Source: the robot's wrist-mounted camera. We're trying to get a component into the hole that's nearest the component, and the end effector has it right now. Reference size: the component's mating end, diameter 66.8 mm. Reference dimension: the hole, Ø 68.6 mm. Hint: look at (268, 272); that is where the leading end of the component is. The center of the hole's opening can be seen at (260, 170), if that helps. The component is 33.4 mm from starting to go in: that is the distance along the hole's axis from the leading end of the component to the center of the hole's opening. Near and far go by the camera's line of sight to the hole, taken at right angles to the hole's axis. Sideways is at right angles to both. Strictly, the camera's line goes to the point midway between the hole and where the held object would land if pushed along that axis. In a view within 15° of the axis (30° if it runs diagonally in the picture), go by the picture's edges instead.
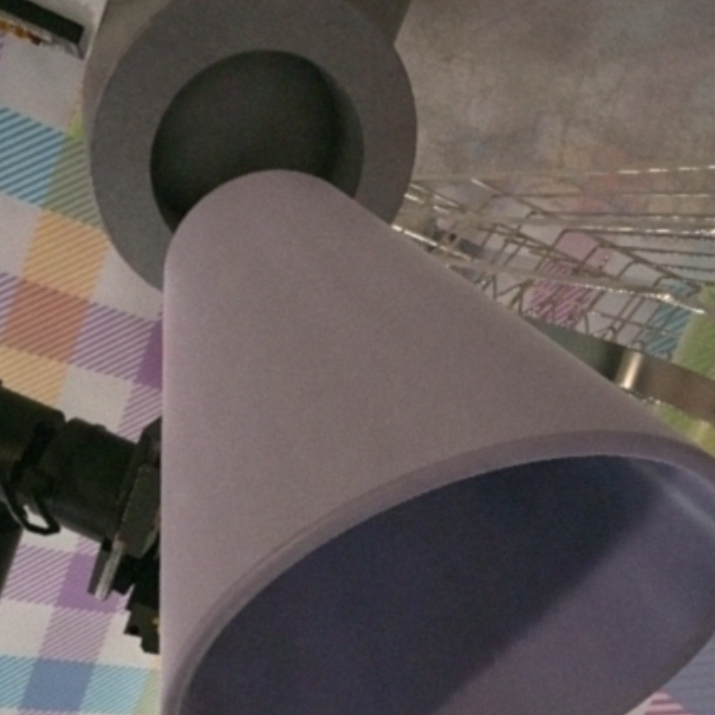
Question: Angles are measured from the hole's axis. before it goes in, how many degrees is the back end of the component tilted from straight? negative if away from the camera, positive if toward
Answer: +2°
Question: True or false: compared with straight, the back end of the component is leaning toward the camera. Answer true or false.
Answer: true
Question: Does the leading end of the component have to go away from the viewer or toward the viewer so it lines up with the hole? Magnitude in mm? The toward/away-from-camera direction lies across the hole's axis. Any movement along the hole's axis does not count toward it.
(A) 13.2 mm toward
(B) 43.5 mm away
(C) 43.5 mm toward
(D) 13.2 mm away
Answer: A
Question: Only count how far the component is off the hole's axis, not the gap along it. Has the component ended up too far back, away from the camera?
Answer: Yes
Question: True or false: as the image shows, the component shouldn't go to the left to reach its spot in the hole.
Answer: True
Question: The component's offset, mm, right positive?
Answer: -13.1 mm
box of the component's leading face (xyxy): [164, 168, 367, 359]
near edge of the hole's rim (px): (204, 68)
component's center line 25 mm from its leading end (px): (289, 315)
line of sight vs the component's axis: 30 degrees
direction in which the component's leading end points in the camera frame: [-0.22, -0.59, 0.78]
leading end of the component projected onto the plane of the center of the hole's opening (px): (244, 224)
